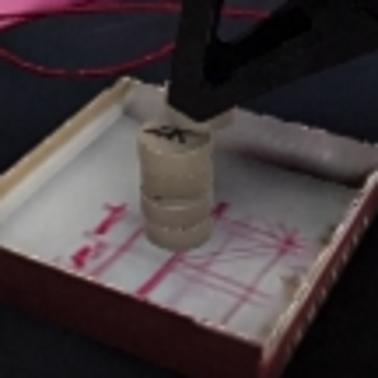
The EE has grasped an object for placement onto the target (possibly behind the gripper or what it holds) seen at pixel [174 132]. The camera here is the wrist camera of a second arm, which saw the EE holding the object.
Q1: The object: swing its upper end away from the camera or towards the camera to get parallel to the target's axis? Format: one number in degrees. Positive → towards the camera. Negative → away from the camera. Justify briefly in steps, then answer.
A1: If it were straight, the object would be seen about 59° from end-on
It's seen about 59° from end-on
Its upper end leans 59 - 59 = 0°
Answer: 0
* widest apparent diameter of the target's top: 74 px
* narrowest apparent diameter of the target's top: 39 px
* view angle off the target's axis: 58 deg
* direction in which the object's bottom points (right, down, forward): [-0.02, 0.84, 0.55]
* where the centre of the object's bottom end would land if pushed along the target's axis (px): [199, 127]
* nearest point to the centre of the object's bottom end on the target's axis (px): [175, 118]
